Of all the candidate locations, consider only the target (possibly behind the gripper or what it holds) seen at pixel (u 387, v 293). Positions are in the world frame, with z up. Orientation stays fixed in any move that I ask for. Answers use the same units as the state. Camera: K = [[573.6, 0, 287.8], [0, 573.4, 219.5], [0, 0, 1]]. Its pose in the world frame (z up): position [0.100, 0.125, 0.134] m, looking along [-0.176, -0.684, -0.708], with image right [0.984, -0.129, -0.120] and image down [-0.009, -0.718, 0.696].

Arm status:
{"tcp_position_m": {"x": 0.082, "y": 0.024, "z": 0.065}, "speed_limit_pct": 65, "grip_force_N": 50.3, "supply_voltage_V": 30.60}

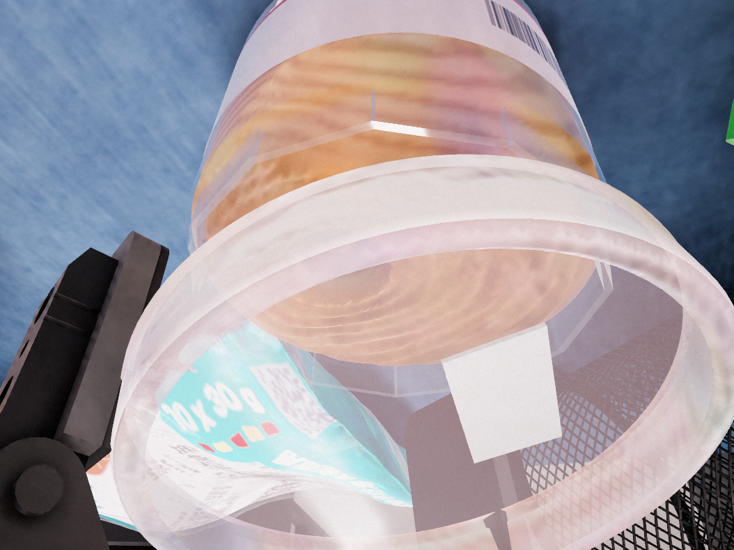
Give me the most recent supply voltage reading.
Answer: 30.60 V
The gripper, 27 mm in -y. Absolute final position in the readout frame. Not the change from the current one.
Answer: {"x": 0.082, "y": -0.003, "z": 0.065}
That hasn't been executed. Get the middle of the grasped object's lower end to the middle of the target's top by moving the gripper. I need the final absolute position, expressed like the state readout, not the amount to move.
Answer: {"x": 0.079, "y": 0.020, "z": 0.041}
